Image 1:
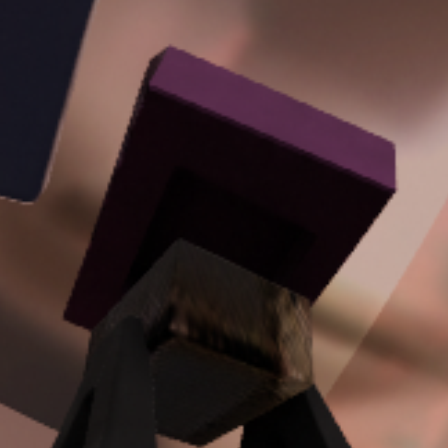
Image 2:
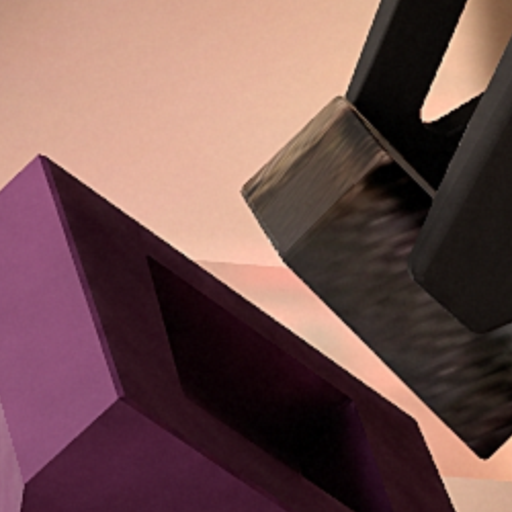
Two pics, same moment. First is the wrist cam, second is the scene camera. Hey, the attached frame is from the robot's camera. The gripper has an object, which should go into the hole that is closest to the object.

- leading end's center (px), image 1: (194, 315)
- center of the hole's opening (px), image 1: (211, 266)
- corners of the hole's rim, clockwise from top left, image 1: (175, 164), (324, 227), (241, 347), (116, 297)
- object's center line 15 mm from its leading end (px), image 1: (188, 377)
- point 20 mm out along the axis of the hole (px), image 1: (193, 331)
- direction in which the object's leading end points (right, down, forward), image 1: [0.10, -0.68, 0.73]
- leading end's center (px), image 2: (357, 325)
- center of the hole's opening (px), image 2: (273, 398)
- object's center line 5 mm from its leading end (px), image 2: (383, 300)
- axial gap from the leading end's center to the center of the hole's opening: 16 mm
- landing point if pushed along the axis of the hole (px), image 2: (273, 401)
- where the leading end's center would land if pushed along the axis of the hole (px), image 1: (209, 264)

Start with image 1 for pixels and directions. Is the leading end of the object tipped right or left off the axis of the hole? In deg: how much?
8.2 degrees left

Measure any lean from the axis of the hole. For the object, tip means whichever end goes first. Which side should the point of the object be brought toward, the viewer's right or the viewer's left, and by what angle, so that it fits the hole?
The viewer's right, 8.2°

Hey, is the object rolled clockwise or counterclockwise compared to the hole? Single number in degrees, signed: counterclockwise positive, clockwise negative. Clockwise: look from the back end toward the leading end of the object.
-10.9

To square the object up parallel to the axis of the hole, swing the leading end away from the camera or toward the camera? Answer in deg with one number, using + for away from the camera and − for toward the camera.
+7.8

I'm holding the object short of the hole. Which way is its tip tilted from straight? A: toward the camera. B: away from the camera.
A

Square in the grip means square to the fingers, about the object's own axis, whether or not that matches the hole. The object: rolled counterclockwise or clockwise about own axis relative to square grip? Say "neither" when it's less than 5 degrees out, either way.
neither
